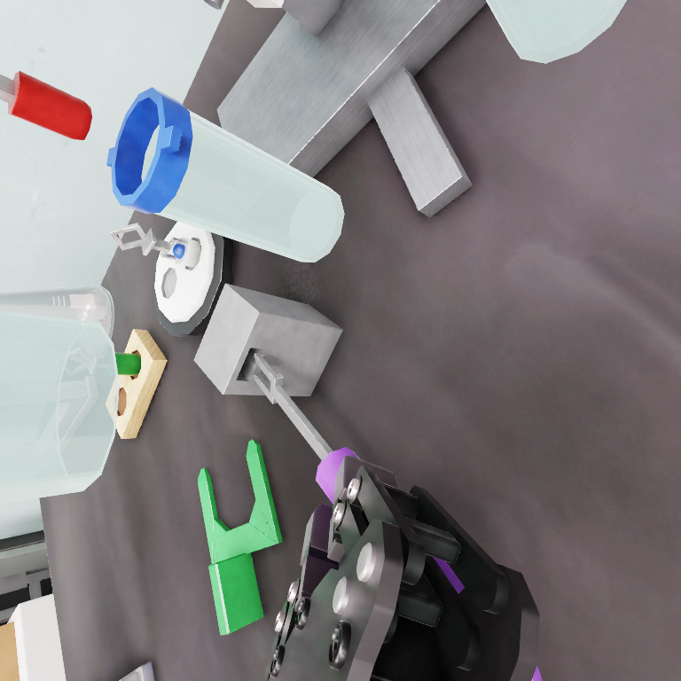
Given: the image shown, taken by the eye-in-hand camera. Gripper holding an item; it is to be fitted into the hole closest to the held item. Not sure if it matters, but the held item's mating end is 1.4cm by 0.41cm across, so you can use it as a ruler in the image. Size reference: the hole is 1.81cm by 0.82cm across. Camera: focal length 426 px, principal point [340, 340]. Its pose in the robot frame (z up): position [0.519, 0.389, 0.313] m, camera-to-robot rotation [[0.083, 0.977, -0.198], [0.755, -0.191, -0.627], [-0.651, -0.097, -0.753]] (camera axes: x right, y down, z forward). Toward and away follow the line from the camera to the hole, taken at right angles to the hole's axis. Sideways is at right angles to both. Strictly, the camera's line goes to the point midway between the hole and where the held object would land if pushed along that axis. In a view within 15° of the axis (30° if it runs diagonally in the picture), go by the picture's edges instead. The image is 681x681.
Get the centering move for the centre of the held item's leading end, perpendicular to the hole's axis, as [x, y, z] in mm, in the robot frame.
[1.6, -1.3, 1.3]

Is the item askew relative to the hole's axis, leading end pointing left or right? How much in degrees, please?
Right, 5°

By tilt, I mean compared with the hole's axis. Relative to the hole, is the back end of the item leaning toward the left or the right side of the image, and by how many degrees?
Toward the left side, 5 degrees

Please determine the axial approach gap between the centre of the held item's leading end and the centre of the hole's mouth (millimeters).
3.2 mm

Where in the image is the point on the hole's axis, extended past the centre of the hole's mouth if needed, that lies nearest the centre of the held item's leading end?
[253, 368]

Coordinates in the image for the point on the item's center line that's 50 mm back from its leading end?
[309, 430]

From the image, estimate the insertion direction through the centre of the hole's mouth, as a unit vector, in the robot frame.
[-0.64, -0.77, 0.00]

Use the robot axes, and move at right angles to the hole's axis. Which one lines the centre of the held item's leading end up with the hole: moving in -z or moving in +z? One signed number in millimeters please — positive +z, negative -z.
1.3

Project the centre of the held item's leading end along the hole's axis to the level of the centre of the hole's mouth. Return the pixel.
[253, 361]

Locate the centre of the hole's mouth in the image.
[250, 364]

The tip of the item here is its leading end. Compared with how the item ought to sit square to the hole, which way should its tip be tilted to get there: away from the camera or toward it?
Toward it

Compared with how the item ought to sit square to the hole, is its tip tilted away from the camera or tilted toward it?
Away from the camera

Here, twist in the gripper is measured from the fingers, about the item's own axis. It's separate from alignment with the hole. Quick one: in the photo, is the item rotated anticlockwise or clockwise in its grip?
It's rotated anticlockwise in its grip.

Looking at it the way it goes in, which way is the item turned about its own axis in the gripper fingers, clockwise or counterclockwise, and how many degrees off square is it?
18° counterclockwise

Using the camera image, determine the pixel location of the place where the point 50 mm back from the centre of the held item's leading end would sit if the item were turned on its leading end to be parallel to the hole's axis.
[320, 428]

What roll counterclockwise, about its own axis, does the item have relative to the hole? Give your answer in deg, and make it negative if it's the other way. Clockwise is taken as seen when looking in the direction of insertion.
22

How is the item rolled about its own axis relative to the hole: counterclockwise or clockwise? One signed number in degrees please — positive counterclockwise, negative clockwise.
22

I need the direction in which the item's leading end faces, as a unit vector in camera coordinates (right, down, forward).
[-0.55, -0.48, 0.68]

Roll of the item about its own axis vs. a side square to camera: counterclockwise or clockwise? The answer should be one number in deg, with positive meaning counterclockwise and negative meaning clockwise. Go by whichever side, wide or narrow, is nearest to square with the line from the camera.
-34

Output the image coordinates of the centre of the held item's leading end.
[257, 364]

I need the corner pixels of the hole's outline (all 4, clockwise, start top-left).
[250, 347], [264, 349], [249, 381], [235, 380]
